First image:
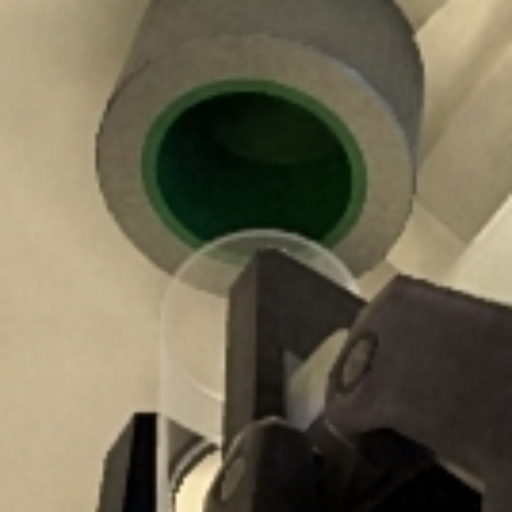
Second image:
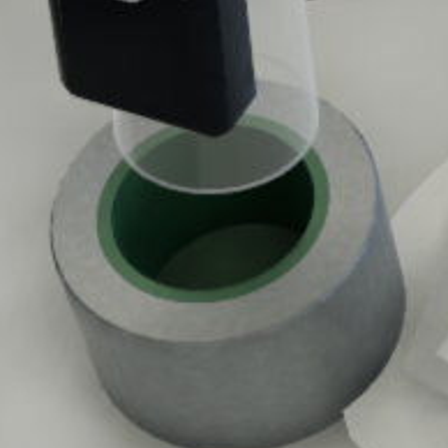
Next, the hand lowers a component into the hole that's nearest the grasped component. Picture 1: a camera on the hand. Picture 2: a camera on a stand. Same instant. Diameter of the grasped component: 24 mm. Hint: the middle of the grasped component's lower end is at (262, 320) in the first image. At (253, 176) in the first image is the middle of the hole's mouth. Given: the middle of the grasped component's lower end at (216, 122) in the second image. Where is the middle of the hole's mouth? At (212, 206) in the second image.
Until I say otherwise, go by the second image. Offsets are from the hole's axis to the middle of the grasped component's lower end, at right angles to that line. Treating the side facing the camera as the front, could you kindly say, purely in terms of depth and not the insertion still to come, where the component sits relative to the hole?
In front of it

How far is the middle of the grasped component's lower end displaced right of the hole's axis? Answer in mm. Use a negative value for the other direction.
3.4

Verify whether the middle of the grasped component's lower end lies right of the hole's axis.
Yes

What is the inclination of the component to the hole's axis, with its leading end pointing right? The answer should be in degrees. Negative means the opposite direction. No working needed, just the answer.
-8

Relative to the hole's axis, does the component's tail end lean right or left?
Right

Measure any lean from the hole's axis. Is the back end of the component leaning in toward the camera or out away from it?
away
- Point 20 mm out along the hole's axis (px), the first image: (229, 275)
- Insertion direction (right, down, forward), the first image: [0.11, -0.43, 0.89]
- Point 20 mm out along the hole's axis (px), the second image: (180, 105)
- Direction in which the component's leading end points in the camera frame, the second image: [0.12, 0.70, 0.70]
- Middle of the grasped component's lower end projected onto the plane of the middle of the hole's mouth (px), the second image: (248, 231)
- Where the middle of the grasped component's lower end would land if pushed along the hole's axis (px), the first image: (285, 210)
